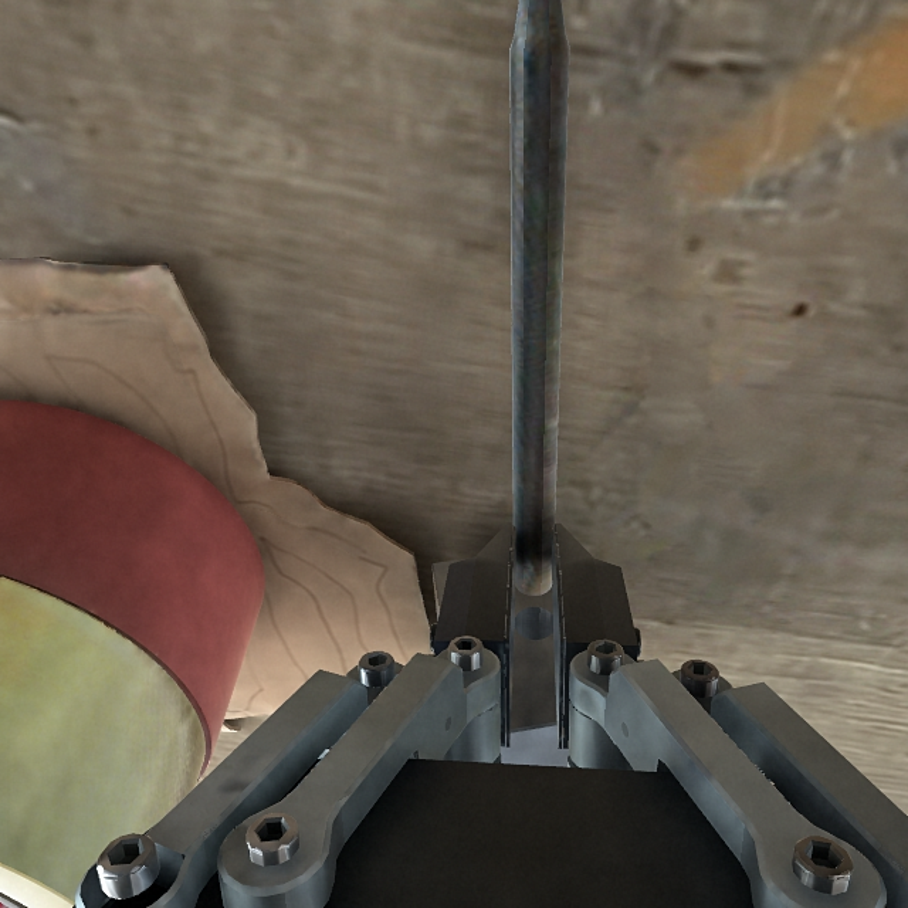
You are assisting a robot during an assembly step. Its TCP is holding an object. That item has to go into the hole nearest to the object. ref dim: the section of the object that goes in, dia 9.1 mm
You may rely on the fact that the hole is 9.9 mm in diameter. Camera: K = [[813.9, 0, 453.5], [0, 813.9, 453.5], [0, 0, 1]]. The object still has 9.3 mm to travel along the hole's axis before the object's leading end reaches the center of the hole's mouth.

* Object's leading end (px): x=533, y=585
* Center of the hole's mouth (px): x=534, y=623
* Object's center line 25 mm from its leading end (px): x=534, y=502
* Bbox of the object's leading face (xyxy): [514, 572, 552, 599]
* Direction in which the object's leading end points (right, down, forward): [0.05, 0.82, 0.58]
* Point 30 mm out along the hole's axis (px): x=536, y=534
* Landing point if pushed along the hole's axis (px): x=533, y=611
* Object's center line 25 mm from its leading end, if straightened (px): x=534, y=508

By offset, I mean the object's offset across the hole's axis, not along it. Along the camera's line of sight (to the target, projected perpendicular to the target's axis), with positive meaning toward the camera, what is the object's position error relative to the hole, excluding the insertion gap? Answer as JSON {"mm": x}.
{"mm": -4}

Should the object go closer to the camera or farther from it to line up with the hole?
Closer

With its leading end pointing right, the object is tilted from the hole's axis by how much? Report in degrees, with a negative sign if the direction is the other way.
0

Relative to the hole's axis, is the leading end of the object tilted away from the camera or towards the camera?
Towards

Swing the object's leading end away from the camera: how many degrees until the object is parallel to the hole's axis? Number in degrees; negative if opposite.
5
